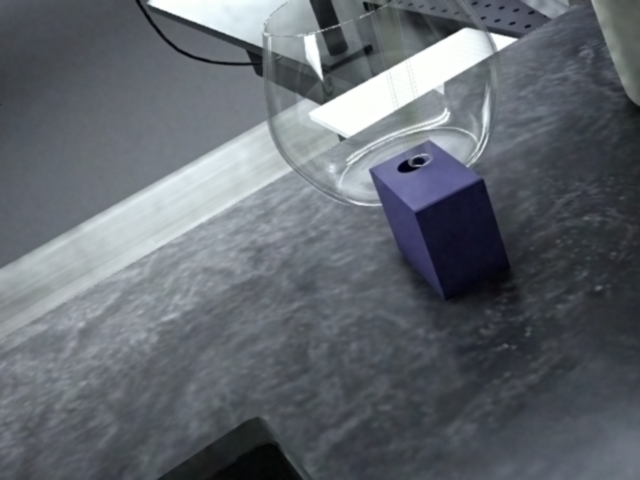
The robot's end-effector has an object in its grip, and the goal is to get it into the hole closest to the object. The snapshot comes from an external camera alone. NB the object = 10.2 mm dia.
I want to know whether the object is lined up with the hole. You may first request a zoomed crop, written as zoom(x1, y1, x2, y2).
zoom(360, 80, 470, 190)
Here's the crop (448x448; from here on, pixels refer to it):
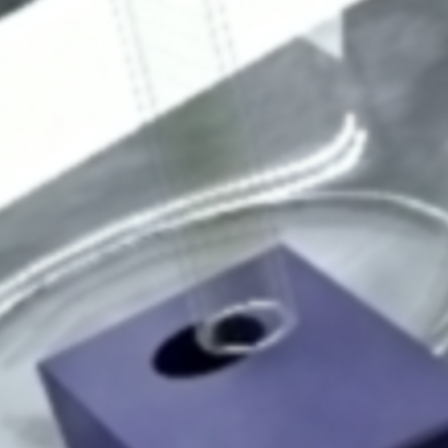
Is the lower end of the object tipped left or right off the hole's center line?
left
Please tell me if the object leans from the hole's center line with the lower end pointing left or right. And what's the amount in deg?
4 degrees left
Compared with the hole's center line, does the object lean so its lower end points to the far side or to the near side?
far side
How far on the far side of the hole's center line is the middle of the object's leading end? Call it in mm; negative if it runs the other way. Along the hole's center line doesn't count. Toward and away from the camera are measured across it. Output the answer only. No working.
-2
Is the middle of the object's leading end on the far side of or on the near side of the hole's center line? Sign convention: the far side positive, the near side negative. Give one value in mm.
-2
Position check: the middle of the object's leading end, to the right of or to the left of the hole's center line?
right
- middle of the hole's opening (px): (208, 346)
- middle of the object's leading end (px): (247, 329)
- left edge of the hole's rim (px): (152, 365)
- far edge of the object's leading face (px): (239, 307)
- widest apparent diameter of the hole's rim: 118 px
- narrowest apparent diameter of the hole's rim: 52 px
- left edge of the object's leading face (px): (199, 343)
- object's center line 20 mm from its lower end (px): (205, 157)
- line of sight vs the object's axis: 61 degrees
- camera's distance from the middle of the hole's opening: 36.0 cm
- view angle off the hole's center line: 64 degrees
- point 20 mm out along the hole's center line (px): (148, 176)
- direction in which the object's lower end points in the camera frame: [0.27, 0.81, 0.53]
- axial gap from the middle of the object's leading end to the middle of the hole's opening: 1 mm
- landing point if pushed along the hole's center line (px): (251, 341)
